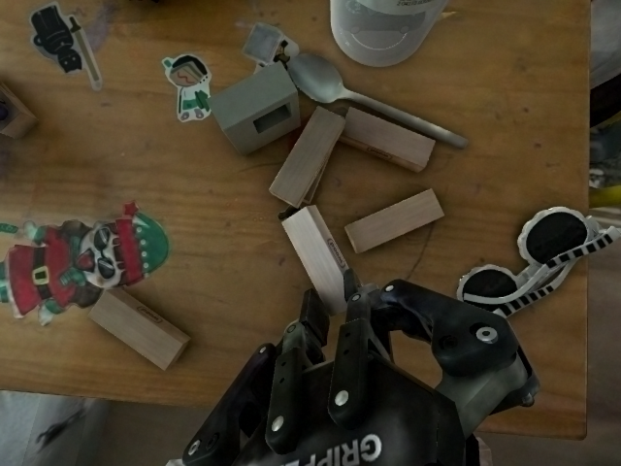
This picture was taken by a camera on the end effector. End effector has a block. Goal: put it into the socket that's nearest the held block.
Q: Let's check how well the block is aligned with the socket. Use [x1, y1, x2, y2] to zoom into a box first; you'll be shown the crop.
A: [80, 70, 410, 400]
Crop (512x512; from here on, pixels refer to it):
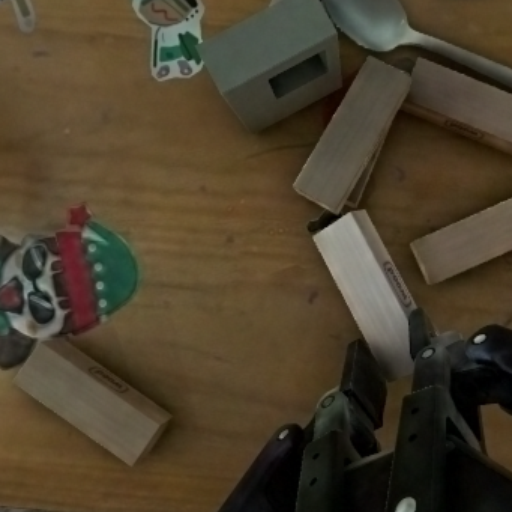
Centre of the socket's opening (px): (299, 75)
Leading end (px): (338, 222)
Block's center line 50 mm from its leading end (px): (388, 318)
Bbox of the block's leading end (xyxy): [311, 208, 365, 236]

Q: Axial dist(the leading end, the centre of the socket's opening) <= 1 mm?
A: No
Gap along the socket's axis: 72 mm
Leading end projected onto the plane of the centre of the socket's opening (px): (267, 92)
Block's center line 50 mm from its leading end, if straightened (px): (390, 317)

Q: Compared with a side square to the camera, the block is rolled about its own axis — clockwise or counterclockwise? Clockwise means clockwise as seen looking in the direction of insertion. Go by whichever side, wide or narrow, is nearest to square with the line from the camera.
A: Counterclockwise

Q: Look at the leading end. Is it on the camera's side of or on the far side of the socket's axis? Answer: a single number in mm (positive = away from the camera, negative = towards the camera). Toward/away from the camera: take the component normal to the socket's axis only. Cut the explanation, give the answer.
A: -2

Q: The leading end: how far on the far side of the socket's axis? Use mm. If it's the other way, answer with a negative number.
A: -2

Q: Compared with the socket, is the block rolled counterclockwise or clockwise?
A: Counterclockwise

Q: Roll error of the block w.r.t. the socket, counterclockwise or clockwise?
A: Counterclockwise

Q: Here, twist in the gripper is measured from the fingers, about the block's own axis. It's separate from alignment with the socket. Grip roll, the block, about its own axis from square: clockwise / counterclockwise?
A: Counterclockwise

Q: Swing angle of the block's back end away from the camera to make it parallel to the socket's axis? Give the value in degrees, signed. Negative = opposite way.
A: 1

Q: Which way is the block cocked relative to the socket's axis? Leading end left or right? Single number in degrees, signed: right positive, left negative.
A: 1

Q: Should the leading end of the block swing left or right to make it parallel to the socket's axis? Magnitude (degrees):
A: Left, 1°

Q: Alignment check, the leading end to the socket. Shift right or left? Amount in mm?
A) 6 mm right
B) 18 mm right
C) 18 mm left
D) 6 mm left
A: B

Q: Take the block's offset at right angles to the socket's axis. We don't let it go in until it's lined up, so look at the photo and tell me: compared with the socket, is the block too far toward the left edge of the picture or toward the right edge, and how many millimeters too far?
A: Toward the left edge, 18 mm
